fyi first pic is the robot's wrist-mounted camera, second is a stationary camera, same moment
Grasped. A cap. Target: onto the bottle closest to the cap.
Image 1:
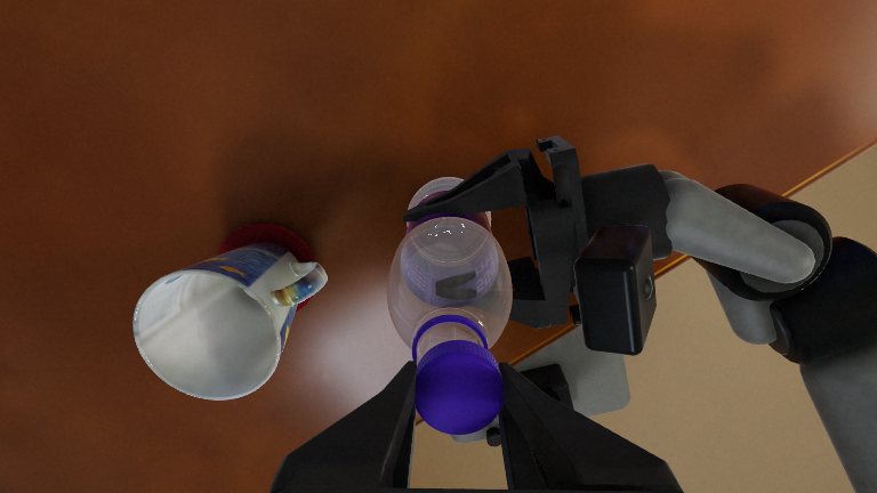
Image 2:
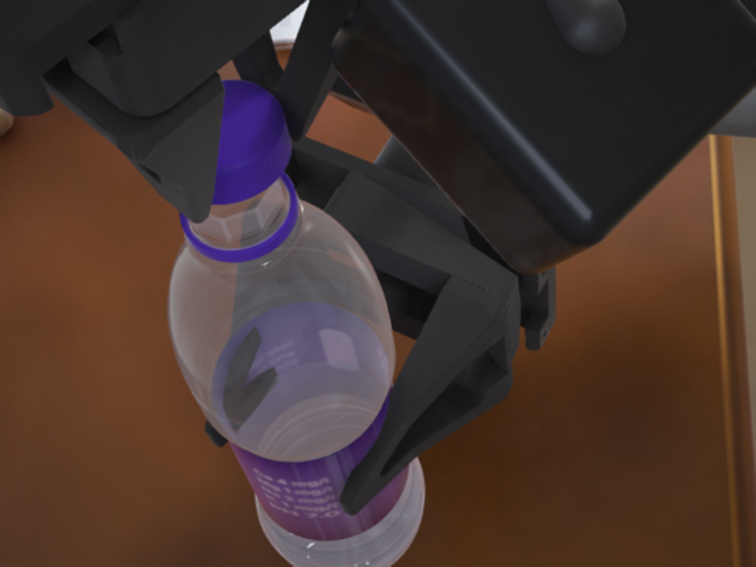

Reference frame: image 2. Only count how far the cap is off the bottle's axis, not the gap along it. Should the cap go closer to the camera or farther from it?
Closer
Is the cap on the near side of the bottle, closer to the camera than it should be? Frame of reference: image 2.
No
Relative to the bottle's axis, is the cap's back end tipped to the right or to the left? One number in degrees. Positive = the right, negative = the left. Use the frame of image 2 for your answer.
-1.1
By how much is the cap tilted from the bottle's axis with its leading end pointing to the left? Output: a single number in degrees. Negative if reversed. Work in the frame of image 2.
-1.1
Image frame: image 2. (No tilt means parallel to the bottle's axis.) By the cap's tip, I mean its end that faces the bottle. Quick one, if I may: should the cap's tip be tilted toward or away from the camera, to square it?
Away
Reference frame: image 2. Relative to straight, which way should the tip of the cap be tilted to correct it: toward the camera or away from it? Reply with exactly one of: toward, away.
away
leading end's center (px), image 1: x=457, y=378
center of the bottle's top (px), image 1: x=450, y=367
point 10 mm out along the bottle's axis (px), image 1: x=450, y=384
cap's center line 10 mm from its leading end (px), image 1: x=458, y=395
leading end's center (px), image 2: x=230, y=156
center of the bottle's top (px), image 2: x=228, y=180
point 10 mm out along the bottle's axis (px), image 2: x=219, y=154
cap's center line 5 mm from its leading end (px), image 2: x=224, y=142
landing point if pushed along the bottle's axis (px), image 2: x=236, y=174
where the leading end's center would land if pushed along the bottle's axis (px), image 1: x=457, y=367
